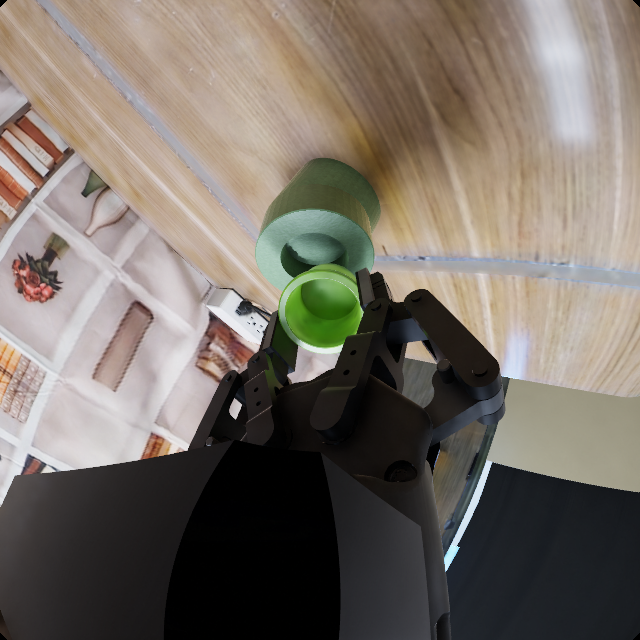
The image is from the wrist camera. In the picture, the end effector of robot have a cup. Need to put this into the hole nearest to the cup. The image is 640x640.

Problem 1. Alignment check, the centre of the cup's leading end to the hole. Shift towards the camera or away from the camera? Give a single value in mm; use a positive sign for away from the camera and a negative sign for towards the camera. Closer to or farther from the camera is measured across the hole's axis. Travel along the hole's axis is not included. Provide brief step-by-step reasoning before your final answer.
Leading end at [329, 292], hole at [314, 260]
Gap along the axis ≈ 22.5 mm
Pushed straight in, it lands at [329, 269]
Its miss has a component of 8.4 px away from the camera
Scale that way ≈ 1.06 px/mm
Offset = 8.4 / 1.06 = 7.9 mm
Answer: -7.9
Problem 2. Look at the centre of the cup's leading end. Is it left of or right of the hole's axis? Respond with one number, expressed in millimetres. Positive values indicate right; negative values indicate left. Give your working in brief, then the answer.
Leading end at [329, 292], hole at [314, 260]
Gap along the axis ≈ 22.5 mm
Pushed straight in, it lands at [329, 269]
Its miss has a component of 16.0 px right
Scale that way ≈ 1.44 px/mm
Offset = 16.0 / 1.44 = 11.1 mm
Answer: 11.1
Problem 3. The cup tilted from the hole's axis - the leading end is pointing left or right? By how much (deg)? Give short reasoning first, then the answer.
Leading end at [329, 292]
30 mm back along its center line: [324, 311]
If it were straight, that would be at [329, 329]
The difference has a component of 5.9 px left
At about 1.72 px/mm, that's 5.9 / 1.72 = 3.4 mm
Its back end leans asin(3.4 / 30) = 7° that way, so its leading end points right
Answer: 7° right
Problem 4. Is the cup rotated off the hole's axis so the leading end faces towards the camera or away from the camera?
away
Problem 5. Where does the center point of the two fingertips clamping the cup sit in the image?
[325, 305]
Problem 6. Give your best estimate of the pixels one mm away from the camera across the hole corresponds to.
1.1
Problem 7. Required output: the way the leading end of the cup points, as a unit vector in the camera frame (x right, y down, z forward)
[0.13, -0.44, 0.89]
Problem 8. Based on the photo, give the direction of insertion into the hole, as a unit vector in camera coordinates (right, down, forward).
[0.03, -0.79, 0.61]
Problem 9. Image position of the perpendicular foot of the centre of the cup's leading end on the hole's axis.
[312, 283]
